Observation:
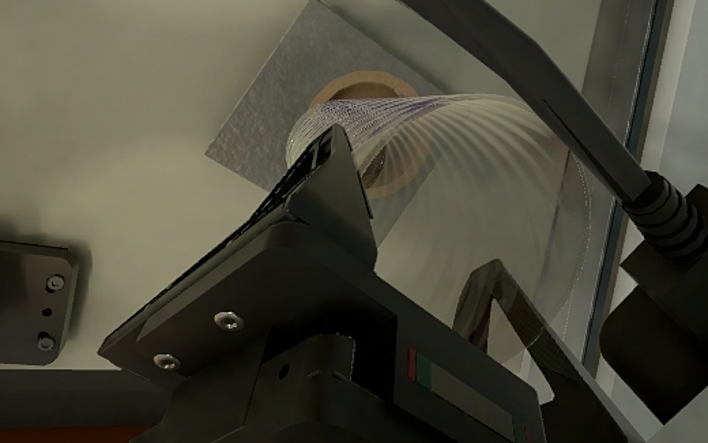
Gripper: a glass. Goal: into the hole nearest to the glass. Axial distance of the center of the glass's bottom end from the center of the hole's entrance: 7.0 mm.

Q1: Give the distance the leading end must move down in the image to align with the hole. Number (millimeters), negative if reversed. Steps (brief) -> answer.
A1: Leading end at (337, 151), hole at (368, 136)
Gap along the axis ≈ 7.0 mm
Pushed straight in, it lands at (335, 148)
Its miss has a component of 10.3 px down in the image
Scale that way ≈ 1.71 px/mm
Offset = 10.3 / 1.71 = 6.0 mm
Final answer: -6.0
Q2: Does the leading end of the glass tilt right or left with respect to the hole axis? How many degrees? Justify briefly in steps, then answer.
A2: Leading end at (337, 151)
50 mm back along its center line: (365, 169)
If it were straight, that would be at (350, 175)
The difference has a component of 15.7 px right
At about 2.14 px/mm, that's 15.7 / 2.14 = 7.3 mm
Its tail end leans asin(7.3 / 50) = 8° that way, so its leading end points left
Final answer: 8 deg left
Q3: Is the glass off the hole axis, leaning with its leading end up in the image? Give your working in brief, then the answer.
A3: Leading end at (337, 151)
50 mm back along its center line: (365, 169)
If it were straight, that would be at (350, 175)
The difference has a component of 4.5 px up in the image
At about 2.09 px/mm, that's 4.5 / 2.09 = 2.2 mm
Its tail end leans asin(2.2 / 50) = 3° that way, so its leading end points down in the image
Final answer: No
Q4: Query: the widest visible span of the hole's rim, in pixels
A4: 109
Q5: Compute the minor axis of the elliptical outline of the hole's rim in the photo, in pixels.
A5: 105
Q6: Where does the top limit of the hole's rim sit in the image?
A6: (367, 81)
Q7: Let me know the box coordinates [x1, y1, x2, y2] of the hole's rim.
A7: [313, 82, 420, 189]
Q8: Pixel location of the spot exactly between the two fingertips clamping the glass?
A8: (413, 208)
